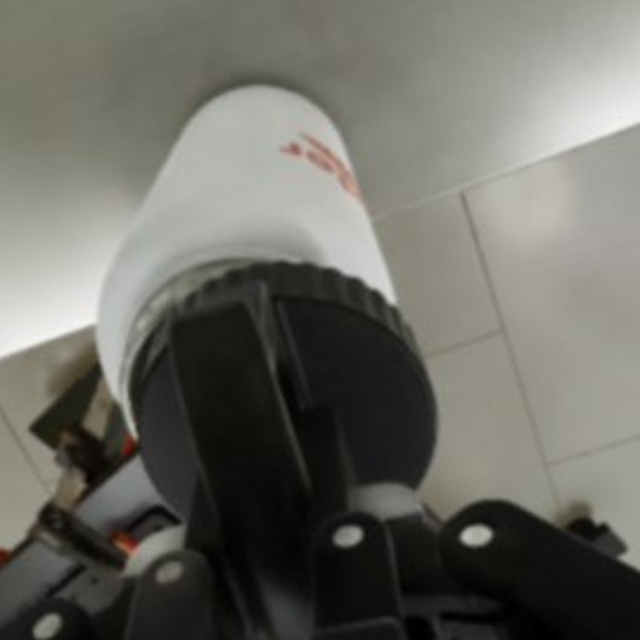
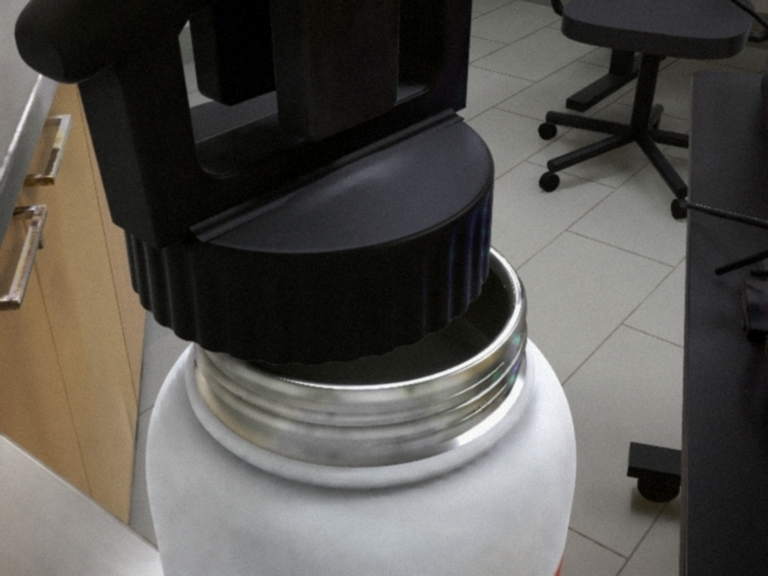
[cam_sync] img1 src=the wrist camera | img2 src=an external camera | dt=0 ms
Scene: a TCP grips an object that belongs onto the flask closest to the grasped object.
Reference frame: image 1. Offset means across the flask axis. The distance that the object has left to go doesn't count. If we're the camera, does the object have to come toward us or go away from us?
away from us
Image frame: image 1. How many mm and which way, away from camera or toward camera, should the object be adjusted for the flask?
4.9 mm away from the camera.
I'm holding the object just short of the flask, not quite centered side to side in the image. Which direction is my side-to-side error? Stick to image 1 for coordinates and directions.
Rightward.
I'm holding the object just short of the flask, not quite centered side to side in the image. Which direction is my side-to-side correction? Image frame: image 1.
Leftward.
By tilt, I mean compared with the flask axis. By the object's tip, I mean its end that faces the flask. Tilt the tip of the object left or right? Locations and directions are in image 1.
Left
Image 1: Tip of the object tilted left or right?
Right
